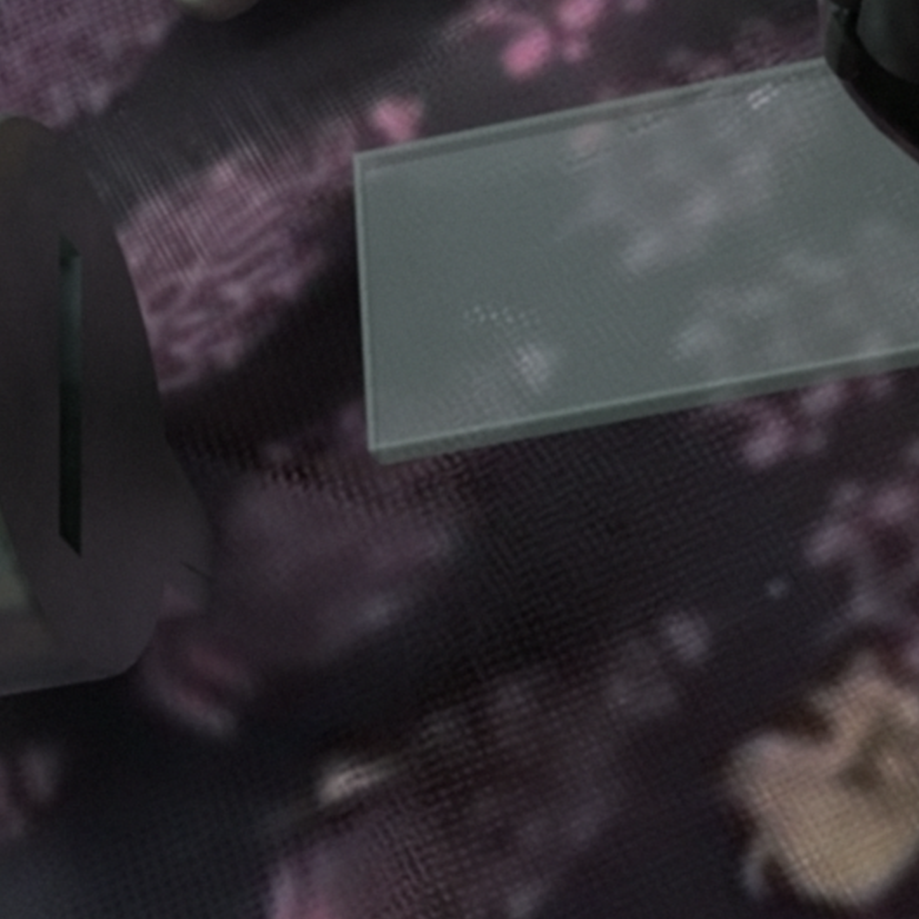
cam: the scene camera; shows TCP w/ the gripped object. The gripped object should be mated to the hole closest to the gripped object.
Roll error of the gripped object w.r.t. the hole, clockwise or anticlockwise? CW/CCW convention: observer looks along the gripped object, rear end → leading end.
anticlockwise
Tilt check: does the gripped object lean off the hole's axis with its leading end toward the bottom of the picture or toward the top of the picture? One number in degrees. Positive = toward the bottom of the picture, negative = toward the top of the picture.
0.3
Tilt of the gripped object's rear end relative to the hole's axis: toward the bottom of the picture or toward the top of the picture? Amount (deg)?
0.3 degrees up
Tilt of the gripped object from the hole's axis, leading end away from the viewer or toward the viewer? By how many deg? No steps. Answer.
0.6 degrees toward
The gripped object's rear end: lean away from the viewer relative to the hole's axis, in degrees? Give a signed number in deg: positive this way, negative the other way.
0.6
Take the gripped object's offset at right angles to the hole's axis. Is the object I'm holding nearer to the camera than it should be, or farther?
It's nearer than it should be.
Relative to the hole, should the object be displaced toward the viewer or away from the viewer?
Away from the viewer
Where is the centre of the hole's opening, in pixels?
(70, 391)
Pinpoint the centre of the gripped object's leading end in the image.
(366, 307)
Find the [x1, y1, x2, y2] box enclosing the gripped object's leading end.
[352, 153, 380, 466]
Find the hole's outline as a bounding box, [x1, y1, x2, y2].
[59, 228, 81, 559]
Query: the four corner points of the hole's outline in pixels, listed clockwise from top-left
(59, 228), (80, 255), (81, 559), (59, 534)
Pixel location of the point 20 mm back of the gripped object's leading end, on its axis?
(607, 260)
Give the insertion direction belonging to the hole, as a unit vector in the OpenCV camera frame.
[-0.93, 0.18, 0.31]
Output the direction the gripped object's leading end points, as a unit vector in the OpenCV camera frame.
[-0.94, 0.18, 0.30]
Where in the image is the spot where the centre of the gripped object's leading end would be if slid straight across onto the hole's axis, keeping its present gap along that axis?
(380, 333)
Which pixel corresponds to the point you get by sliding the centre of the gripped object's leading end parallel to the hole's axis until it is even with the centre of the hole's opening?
(53, 367)
